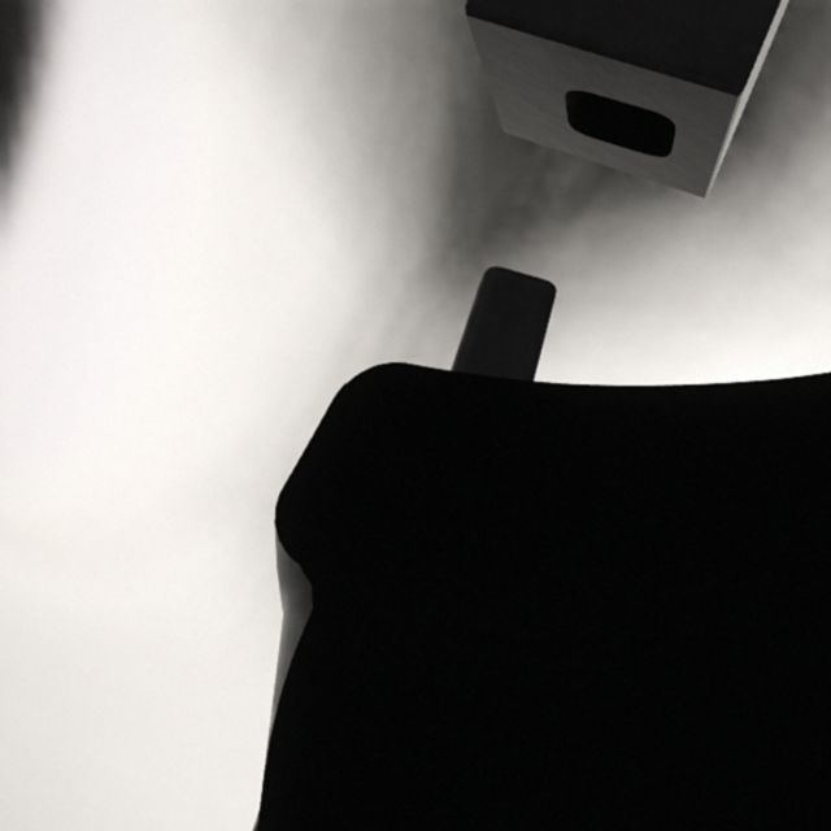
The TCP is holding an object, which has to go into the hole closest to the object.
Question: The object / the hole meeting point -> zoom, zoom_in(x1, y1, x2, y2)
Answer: zoom_in(350, 0, 810, 460)
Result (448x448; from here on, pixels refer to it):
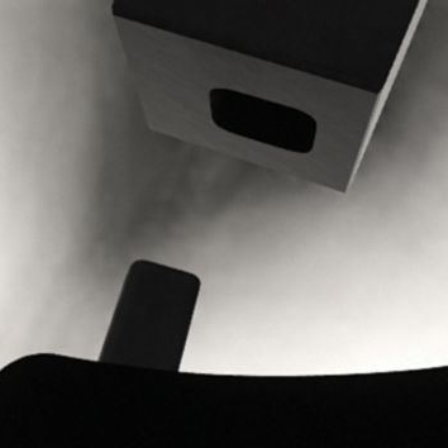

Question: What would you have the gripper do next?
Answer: Tilt the object's rear end 6° left and 8° to the far side, pivoting on its leading end. Turn it 13° counterclockwise, as seen from its rear end. Move the object 3 mm right and 9 mm to the near side. Then slide it straight in.

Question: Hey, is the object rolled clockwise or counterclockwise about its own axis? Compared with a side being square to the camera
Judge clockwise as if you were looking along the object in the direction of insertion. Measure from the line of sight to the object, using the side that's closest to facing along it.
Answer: clockwise

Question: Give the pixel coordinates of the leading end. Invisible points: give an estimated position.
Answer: (163,275)

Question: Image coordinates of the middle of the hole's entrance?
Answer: (261,121)

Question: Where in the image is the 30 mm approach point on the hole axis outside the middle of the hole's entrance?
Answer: (149,393)

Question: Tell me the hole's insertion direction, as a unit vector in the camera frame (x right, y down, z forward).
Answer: [0.38, -0.92, -0.03]

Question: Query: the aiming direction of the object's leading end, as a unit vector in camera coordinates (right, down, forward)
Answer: [0.29, -0.95, 0.11]

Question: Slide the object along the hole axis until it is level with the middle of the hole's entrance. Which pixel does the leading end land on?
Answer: (220,137)
